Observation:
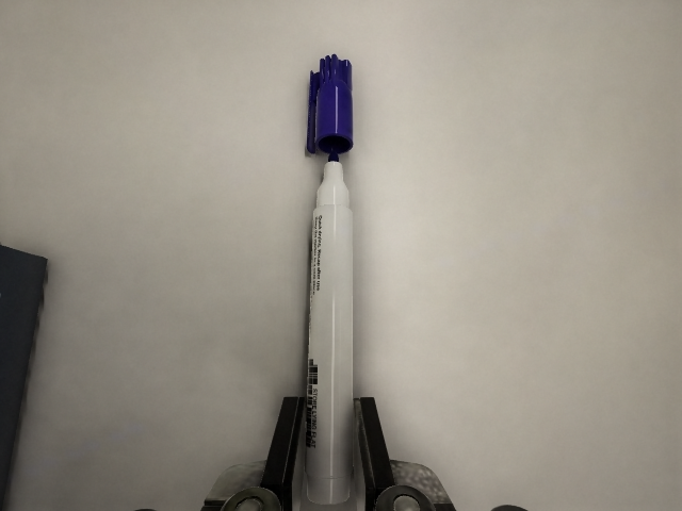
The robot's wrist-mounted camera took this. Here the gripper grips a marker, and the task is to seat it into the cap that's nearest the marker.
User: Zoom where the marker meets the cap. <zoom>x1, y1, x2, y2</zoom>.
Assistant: <zoom>280, 110, 390, 220</zoom>
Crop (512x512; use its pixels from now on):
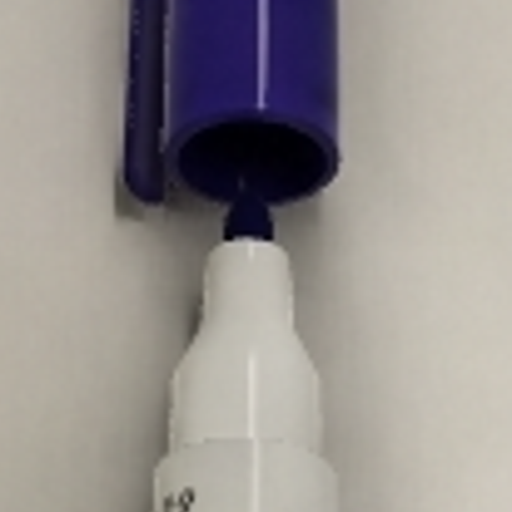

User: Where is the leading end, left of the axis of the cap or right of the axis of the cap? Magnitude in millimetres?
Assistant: 0 mm

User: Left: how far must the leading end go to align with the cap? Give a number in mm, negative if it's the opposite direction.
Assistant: 0

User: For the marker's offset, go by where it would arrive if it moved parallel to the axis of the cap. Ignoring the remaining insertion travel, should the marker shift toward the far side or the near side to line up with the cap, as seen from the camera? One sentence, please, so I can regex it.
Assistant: It should shift toward the near side.

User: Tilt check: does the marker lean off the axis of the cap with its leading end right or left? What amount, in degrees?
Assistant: 0 deg

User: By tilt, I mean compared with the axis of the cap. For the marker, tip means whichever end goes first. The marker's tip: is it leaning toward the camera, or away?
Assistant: away

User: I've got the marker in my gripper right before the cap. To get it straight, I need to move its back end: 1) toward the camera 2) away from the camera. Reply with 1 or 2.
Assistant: 2
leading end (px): (249, 190)
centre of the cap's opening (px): (251, 163)
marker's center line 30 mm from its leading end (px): (244, 494)
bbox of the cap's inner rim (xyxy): [177, 120, 326, 203]
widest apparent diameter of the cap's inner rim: 149 px
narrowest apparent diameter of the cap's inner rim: 82 px
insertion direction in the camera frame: [0.00, -0.97, 0.23]
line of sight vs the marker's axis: 54 deg
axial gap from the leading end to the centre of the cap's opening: 2 mm
